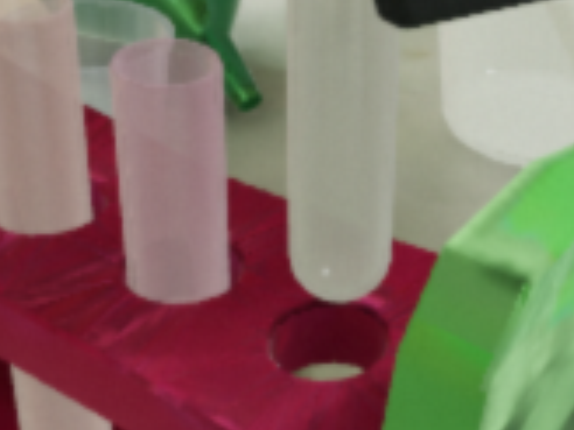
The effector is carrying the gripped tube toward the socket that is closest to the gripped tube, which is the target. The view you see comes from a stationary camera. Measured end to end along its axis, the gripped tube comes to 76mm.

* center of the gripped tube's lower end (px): (340, 291)
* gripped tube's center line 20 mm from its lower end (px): (342, 143)
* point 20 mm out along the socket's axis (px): (333, 190)
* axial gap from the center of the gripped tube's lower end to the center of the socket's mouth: 2.4 mm
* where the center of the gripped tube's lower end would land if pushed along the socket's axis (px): (339, 307)
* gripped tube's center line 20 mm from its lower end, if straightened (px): (345, 142)
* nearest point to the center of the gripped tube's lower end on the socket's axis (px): (329, 322)
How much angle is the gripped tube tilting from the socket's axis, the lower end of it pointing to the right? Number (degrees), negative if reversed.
1
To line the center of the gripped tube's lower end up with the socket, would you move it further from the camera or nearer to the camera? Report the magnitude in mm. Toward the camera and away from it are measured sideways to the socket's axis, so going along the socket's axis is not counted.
nearer, 5.6 mm
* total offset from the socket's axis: 5.7 mm
